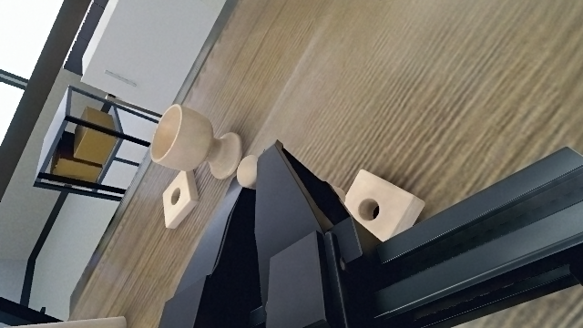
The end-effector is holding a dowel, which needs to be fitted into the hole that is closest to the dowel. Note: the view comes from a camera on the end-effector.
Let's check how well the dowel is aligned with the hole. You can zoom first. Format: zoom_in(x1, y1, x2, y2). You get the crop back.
zoom_in(300, 150, 400, 250)
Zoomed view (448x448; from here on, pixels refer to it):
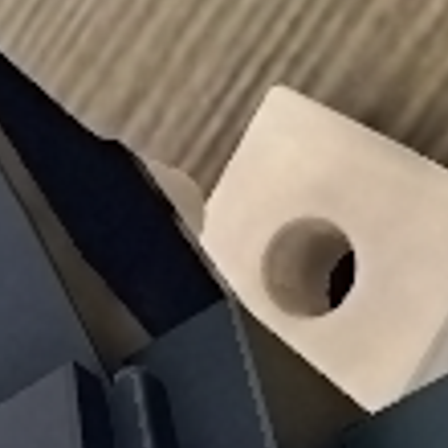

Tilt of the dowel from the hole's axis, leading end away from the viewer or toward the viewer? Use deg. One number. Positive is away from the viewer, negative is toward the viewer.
4.2

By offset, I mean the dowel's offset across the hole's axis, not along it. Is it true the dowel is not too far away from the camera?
No

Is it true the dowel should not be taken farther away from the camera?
Yes

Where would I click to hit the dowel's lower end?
[162, 217]

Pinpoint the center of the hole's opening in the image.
[306, 266]

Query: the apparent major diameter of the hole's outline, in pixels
101

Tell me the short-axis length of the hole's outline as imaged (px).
92

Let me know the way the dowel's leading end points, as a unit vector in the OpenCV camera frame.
[0.61, 0.25, 0.75]

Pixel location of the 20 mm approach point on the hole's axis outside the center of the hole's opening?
[202, 227]

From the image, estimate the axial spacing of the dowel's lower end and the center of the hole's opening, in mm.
20

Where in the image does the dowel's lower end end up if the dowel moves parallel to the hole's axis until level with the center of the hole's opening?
[270, 257]

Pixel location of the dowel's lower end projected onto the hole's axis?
[200, 226]
